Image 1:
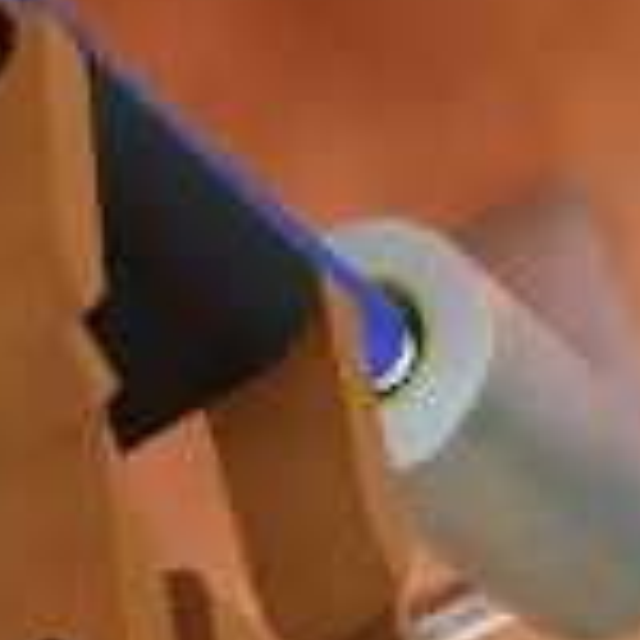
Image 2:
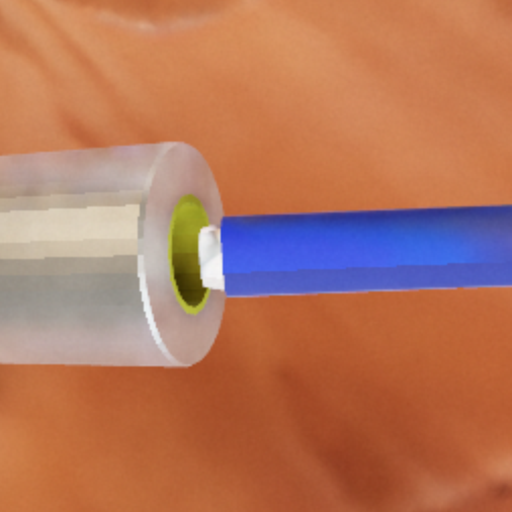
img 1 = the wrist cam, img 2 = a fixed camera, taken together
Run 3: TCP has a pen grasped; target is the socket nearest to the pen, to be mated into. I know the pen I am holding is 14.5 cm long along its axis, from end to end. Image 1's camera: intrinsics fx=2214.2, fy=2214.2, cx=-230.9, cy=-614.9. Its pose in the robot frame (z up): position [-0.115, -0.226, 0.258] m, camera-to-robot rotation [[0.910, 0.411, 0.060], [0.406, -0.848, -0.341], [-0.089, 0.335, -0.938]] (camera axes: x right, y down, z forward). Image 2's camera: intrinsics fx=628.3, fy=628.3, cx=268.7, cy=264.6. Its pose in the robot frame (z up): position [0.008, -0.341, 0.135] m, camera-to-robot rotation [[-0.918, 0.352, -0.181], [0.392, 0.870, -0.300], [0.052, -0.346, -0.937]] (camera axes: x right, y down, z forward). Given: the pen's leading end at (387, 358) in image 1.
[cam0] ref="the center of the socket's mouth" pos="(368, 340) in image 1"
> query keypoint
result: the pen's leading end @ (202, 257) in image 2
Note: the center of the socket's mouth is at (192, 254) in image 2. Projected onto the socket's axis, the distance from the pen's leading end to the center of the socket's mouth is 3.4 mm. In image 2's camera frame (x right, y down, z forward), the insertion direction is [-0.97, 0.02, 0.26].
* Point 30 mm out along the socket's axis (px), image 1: (224, 219)
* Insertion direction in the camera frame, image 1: [0.62, 0.62, 0.48]
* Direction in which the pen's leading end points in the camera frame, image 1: [0.70, 0.67, 0.26]
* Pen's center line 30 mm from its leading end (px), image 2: (463, 248)
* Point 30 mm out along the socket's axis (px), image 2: (440, 247)
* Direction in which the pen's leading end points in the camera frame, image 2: [-1.00, 0.03, 0.02]
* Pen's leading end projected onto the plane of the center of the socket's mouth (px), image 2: (175, 258)
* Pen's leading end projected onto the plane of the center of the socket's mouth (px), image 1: (403, 371)

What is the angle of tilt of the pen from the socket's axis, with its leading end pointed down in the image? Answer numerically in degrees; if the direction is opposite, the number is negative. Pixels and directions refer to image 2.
0

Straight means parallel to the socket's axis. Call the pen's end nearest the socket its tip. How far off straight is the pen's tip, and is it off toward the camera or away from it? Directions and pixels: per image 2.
14°, toward the camera

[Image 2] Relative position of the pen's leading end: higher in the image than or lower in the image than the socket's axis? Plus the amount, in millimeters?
Lower, 0.4 mm

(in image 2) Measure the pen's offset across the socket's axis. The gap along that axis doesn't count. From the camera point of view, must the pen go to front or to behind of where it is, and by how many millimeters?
To behind, 5.5 mm

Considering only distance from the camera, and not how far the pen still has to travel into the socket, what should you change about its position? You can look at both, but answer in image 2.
Move it farther from the camera

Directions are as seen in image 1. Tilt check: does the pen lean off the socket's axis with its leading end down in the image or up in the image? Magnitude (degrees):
Down, 1°
